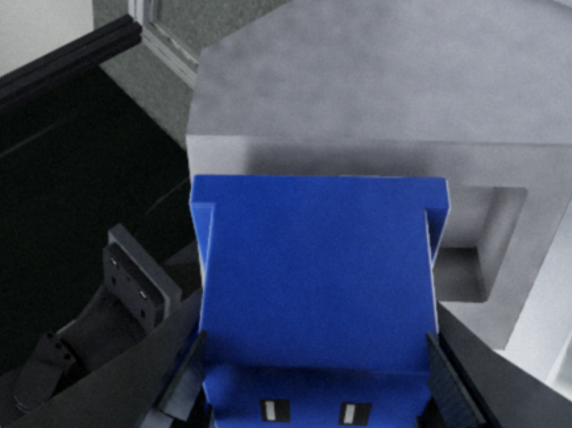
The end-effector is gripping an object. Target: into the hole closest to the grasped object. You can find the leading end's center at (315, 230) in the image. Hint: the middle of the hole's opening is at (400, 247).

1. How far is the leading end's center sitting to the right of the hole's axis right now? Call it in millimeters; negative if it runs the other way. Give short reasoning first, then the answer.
Leading end at (315, 230), hole at (400, 247)
Gap along the axis ≈ 13.4 mm
Pushed straight in, it lands at (315, 190)
Its miss has a component of 81.0 px to the left
Scale that way ≈ 3.89 px/mm
Offset = 81.0 / 3.89 = 20.8 mm
Final answer: -20.8
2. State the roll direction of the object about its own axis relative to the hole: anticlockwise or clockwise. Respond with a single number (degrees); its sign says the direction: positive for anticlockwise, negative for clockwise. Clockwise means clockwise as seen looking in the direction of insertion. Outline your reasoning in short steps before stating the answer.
Across its leading end, its midline runs from (203, 228) to (431, 233)
Matched to the hole, that would run from (203, 226) to (430, 234)
So it's rolled about 2° anticlockwise
Final answer: 2
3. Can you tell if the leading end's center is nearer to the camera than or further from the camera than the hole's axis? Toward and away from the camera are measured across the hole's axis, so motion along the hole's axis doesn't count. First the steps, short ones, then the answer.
Leading end at (315, 230), hole at (400, 247)
Gap along the axis ≈ 13.4 mm
Pushed straight in, it lands at (315, 190)
Its miss has a component of 60.6 px nearer to the camera
Scale that way ≈ 2.57 px/mm
Offset = 60.6 / 2.57 = 23.6 mm
Final answer: Nearer
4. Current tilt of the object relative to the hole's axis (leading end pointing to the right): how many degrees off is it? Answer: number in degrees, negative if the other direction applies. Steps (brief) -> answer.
Leading end at (315, 230)
30 mm back along its center line: (315, 348)
If it were straight, that would be at (316, 338)
The difference has a component of 3.0 px to the left
At about 4.73 px/mm, that's 3.0 / 4.73 = 0.6 mm
Its rear end leans asin(0.6 / 30) = 1° that way, so its leading end points to the right
Final answer: 1
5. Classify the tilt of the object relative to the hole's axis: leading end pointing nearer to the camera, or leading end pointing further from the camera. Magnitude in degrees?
8° nearer
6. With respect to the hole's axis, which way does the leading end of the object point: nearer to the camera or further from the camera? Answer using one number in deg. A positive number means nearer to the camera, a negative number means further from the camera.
8
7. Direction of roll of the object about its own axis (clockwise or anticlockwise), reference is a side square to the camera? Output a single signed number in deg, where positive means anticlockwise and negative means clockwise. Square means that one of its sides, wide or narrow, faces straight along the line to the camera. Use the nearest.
-1
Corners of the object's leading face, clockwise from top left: (192, 170), (448, 173), (418, 280), (213, 275)
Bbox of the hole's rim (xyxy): [294, 181, 530, 303]
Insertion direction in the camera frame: [0.07, -0.72, 0.69]
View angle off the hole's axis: 50°
